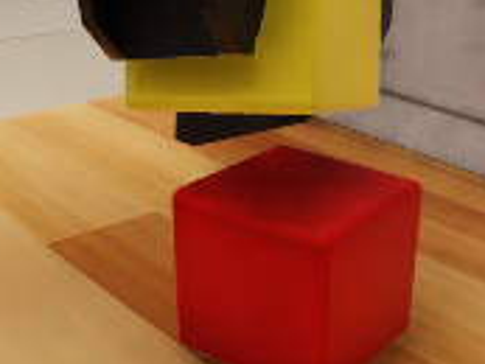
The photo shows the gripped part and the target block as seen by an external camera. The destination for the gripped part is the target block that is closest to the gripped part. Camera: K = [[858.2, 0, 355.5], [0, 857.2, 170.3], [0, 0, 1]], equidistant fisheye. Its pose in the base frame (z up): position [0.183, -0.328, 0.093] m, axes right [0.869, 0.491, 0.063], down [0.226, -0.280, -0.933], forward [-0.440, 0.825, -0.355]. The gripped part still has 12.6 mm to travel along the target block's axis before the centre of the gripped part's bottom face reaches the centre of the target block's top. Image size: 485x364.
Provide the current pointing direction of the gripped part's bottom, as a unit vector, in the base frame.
[0.17, -0.20, -0.97]
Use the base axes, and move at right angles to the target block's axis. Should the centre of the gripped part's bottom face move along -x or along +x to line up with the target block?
+x
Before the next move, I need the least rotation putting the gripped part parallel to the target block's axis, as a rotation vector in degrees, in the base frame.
[11, 10, 0]
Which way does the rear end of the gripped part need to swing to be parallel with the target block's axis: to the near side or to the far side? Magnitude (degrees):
near side, 15°
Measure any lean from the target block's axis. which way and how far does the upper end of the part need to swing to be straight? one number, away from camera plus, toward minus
-15°
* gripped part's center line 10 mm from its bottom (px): (259, 42)
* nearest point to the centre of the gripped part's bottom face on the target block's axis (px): (304, 107)
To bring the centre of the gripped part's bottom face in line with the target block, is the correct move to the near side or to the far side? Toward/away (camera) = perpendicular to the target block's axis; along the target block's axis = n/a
far side
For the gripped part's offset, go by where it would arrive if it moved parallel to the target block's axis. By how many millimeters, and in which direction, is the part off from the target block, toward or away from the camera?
2.0 mm toward the camera
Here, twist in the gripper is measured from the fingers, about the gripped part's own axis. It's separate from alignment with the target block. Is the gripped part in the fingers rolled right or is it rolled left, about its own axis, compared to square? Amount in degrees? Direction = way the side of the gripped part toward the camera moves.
right, 6°
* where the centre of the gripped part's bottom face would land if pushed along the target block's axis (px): (256, 187)
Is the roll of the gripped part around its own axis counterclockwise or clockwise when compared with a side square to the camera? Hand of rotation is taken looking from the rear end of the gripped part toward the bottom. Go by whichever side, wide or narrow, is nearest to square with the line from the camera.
clockwise
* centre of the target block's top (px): (300, 183)
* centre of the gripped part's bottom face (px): (258, 109)
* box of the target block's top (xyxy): [167, 140, 426, 241]
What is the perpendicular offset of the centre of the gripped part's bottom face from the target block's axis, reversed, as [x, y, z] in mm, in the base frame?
[4.7, 5.5, 0.0]
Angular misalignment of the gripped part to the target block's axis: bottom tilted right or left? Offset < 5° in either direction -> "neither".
neither
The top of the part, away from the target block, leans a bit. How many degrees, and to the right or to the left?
2° to the left
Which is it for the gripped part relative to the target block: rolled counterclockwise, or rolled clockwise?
counterclockwise
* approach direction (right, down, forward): [-0.06, 0.93, 0.35]
